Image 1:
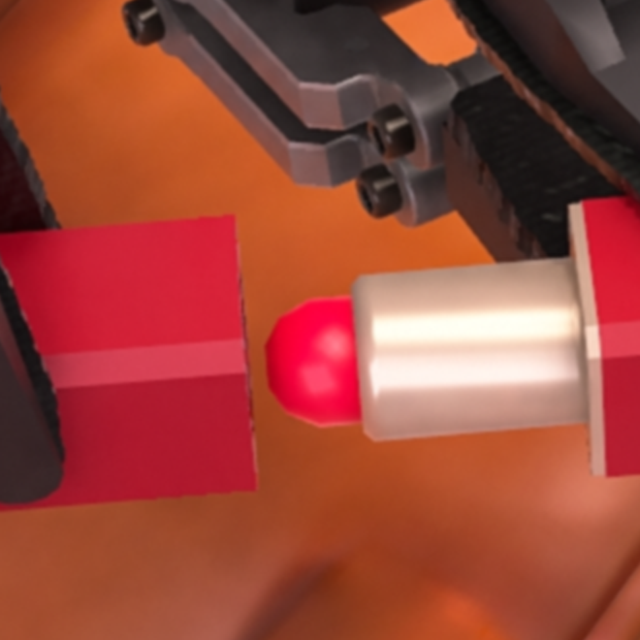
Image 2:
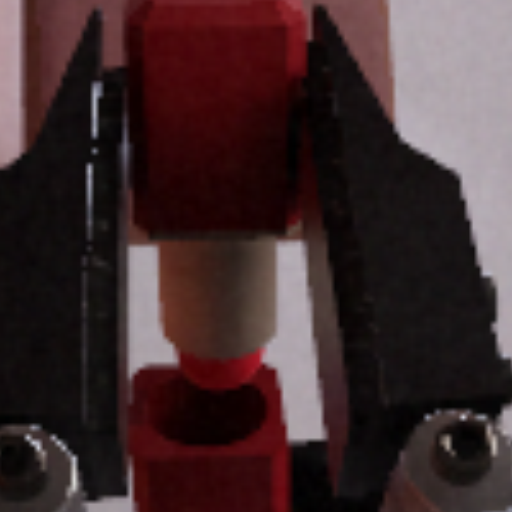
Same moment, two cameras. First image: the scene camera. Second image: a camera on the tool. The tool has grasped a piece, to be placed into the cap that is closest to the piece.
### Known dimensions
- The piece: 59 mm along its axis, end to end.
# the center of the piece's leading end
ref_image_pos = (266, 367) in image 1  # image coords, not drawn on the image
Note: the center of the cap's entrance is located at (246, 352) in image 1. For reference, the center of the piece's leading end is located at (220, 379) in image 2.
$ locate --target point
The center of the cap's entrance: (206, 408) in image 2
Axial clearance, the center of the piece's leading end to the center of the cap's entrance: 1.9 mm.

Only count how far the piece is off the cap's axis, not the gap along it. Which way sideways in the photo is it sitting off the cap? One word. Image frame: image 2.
right

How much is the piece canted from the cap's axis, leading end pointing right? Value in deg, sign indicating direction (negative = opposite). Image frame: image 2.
0

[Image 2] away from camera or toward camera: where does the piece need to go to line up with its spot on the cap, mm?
toward camera, 4 mm

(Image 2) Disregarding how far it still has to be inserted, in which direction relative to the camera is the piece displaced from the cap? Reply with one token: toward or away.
away

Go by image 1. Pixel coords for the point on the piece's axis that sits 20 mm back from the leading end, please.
(479, 348)

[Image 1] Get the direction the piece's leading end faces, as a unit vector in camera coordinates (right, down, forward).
[-1.00, 0.09, -0.02]

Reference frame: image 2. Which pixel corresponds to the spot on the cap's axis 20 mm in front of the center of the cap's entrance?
(201, 290)

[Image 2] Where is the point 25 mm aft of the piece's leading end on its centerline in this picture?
(216, 228)

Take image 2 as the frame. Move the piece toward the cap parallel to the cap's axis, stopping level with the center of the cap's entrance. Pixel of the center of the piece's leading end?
(221, 389)

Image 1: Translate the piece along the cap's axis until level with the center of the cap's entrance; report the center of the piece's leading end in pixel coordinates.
(246, 368)
